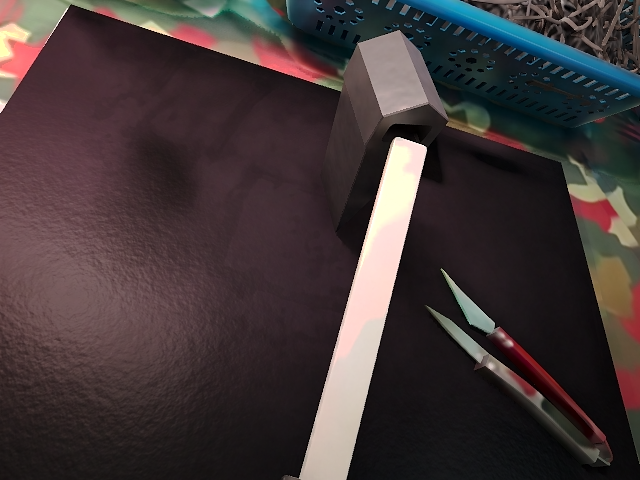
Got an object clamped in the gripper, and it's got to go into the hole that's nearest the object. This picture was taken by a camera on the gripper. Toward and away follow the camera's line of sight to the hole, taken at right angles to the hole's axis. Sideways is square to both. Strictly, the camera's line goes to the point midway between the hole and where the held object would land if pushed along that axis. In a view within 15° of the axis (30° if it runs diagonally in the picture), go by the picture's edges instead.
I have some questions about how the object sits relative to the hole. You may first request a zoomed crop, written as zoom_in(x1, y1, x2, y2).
zoom_in(340, 70, 530, 260)
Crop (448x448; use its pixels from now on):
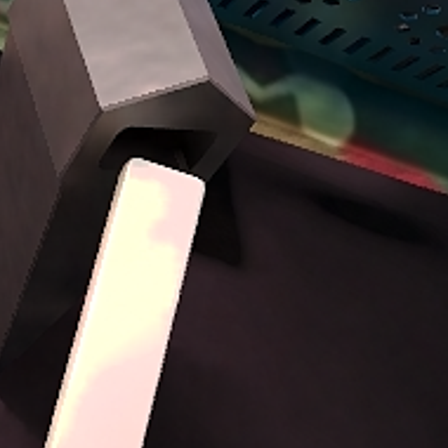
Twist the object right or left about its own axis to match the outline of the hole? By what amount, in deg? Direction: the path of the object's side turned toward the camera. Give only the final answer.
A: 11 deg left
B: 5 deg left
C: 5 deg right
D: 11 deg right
D
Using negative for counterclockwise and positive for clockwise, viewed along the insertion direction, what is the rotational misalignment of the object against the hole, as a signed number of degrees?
-11°
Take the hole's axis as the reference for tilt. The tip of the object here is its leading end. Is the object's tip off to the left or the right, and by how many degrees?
The right, 29°
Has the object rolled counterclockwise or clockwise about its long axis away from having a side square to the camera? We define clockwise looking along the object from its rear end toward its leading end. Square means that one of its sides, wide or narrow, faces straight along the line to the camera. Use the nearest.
Clockwise
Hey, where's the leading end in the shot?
(164, 173)
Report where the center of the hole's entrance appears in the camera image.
(157, 150)
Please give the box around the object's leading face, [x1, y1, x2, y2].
[120, 152, 209, 194]
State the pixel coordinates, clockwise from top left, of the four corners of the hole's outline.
(122, 125), (222, 131), (189, 173), (93, 169)
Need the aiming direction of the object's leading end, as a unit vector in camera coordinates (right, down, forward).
[0.28, -0.91, 0.31]
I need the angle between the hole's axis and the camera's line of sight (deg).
56
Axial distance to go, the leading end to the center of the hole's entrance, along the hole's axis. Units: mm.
4 mm
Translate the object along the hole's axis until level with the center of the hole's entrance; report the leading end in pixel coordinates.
(155, 149)
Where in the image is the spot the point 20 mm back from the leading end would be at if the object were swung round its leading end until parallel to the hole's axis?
(207, 292)
